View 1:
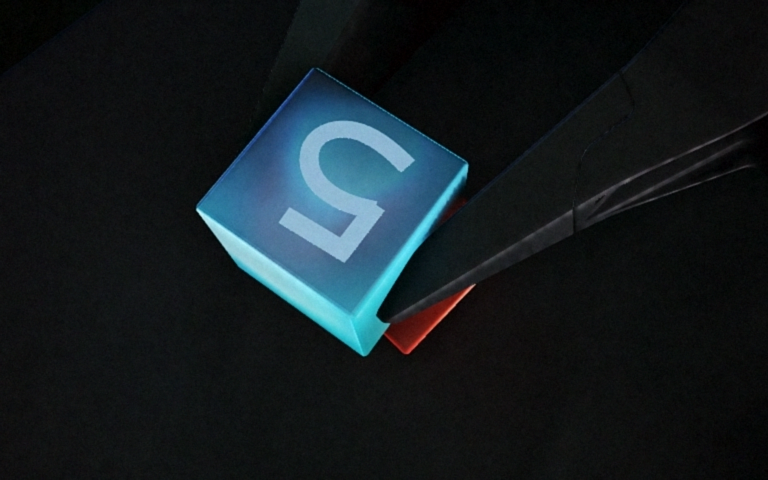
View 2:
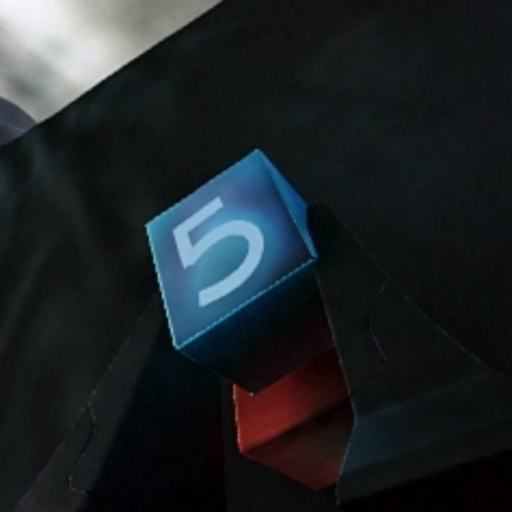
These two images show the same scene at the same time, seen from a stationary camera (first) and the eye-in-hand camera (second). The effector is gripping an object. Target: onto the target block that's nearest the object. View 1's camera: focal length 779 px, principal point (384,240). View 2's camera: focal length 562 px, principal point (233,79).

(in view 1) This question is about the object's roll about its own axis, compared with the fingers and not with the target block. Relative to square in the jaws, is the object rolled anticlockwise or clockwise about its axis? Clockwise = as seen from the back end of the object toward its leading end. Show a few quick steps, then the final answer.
Across its leading end, its midline runs from (299,311) to (395,186)
Square in the fingers, that would run from (288,301) to (406,195)
So it's rolled about 11° anticlockwise
Answer: Anticlockwise
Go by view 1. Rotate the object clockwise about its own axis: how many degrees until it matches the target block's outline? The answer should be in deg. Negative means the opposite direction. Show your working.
Across its leading end, its midline runs from (299,311) to (395,186)
Matched to the target block, that would run from (290,303) to (404,193)
So it's rolled about 9° anticlockwise
Answer: +9
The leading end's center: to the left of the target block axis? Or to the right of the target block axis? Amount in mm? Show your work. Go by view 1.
Leading end at (348,247), target block at (404,245)
Gap along the axis ≈ 5.5 mm
Pushed straight on, it lands at (350,251)
Its miss has a component of 53.7 px to the left
Scale that way ≈ 5.18 px/mm
Offset = 53.7 / 5.18 = 10.4 mm
Answer: Left, 10.4 mm
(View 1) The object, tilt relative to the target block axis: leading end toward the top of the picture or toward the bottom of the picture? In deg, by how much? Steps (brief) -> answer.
Leading end at (348,247)
20 mm back along its center line: (338,208)
If it were straight, that would be at (339,230)
The difference has a component of 22.5 px toward the top of the picture
At about 6.1 px/mm, that's 22.5 / 6.1 = 3.7 mm
Its back end leans asin(3.7 / 20) = 11° that way, so its leading end points toward the bottom of the picture
Answer: Down, 11°
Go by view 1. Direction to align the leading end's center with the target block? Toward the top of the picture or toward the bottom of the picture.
Up
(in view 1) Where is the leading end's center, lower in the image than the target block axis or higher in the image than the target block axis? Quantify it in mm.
Lower, 1.1 mm
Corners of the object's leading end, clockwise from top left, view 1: (333,146), (460,229), (365,358), (236,265)
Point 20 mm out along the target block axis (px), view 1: (403,228)
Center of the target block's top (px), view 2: (283,353)
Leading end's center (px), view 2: (286,297)
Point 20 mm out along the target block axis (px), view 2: (227,315)
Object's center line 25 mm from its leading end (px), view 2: (232,249)
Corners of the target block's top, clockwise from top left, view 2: (224,322), (323,265), (360,394), (237,454)
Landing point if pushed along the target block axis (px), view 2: (300,308)
